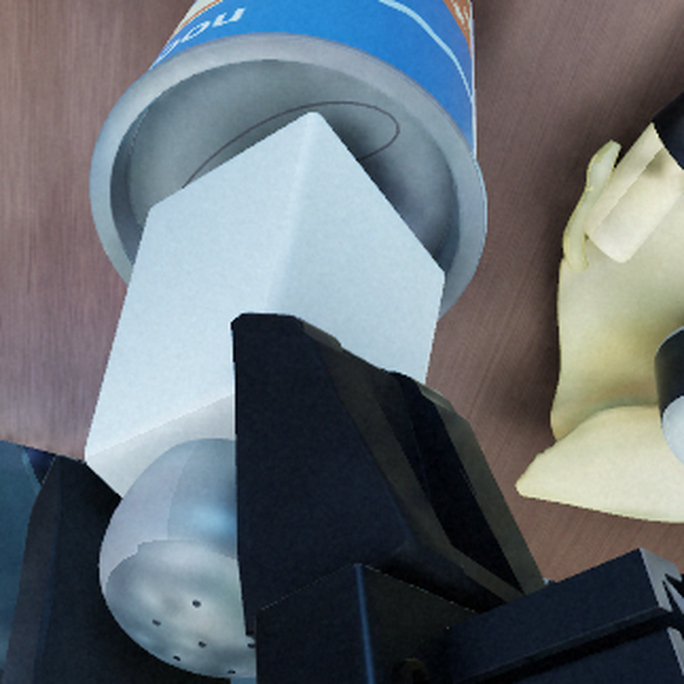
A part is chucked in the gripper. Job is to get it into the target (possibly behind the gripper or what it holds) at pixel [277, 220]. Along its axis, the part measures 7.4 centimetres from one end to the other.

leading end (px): [294, 240]
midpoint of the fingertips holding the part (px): [231, 415]
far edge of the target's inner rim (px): [248, 345]
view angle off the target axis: 36°
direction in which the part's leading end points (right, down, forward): [0.25, -0.56, 0.79]
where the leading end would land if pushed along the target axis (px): [297, 228]
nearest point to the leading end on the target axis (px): [274, 232]
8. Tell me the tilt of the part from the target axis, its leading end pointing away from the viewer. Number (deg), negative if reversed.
1
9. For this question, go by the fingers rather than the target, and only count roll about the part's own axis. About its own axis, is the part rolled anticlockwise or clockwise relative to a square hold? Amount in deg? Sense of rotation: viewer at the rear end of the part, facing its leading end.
11° clockwise
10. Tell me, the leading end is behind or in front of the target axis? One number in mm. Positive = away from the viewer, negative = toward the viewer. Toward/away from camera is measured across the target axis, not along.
0.5
